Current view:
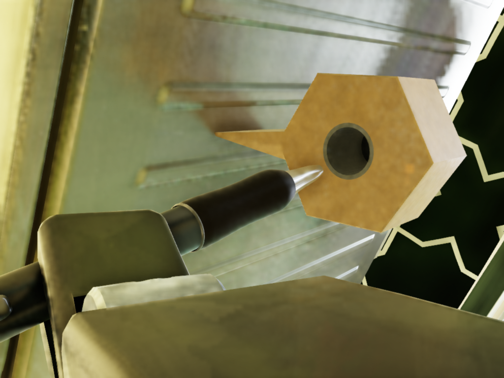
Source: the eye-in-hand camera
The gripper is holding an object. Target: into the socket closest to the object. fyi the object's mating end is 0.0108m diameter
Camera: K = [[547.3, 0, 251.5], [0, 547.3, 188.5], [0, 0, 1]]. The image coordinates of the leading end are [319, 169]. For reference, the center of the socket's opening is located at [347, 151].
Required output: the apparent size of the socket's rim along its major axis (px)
48

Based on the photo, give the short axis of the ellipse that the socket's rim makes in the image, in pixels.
43

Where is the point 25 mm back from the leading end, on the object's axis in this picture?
[259, 196]

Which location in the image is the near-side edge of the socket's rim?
[369, 147]

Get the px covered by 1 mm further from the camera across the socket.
3.0

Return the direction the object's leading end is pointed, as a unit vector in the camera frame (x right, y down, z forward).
[0.66, -0.28, 0.70]

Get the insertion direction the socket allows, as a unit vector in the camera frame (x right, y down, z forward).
[0.62, -0.12, 0.77]

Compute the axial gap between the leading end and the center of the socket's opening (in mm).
17

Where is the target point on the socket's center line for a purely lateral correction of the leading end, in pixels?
[317, 155]

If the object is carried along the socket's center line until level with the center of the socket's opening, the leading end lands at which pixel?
[349, 164]

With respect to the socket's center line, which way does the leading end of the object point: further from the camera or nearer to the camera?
Nearer

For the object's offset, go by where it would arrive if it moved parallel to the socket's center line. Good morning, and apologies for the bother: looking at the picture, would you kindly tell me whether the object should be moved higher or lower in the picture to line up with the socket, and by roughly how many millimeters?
Higher, by 4 mm

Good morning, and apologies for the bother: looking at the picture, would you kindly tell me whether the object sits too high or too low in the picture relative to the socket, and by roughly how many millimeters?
Too low, by 4 mm

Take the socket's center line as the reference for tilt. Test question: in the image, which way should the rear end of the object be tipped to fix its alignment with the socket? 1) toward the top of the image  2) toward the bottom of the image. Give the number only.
1

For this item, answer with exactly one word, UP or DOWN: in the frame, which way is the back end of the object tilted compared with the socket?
DOWN
